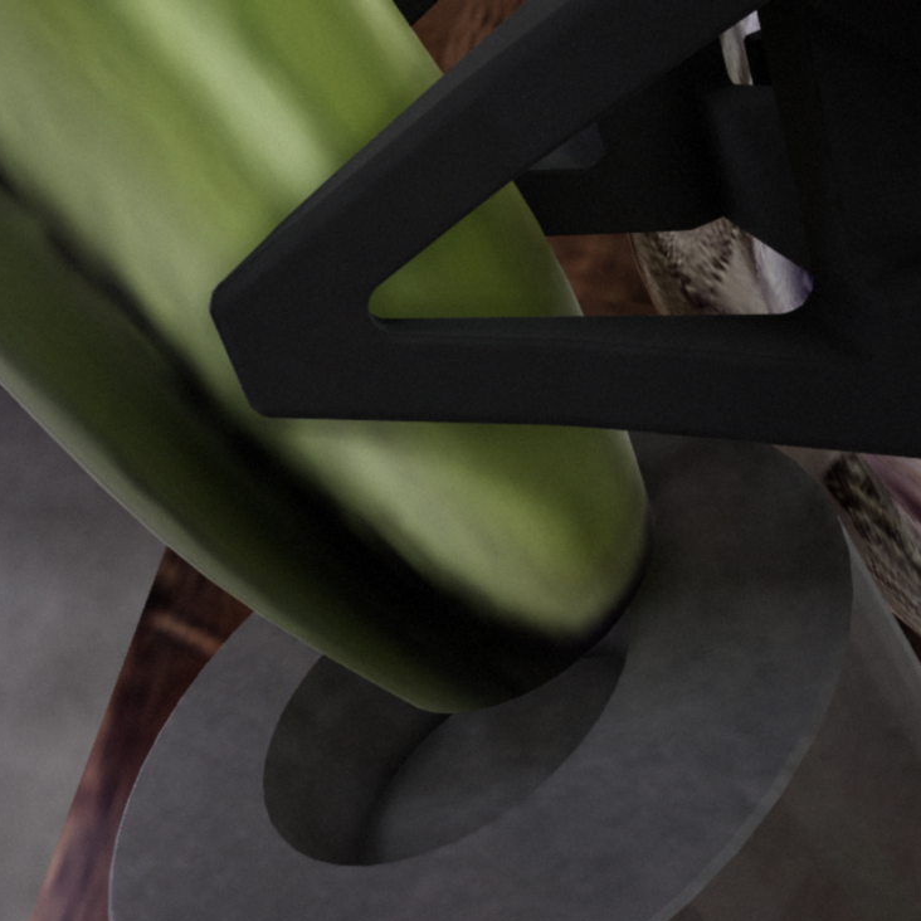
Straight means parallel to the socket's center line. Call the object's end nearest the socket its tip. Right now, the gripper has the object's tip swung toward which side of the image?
Right
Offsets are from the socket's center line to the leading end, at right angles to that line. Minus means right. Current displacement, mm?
-17.3 mm
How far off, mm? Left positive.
-17.3 mm
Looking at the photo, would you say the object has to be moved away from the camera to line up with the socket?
No
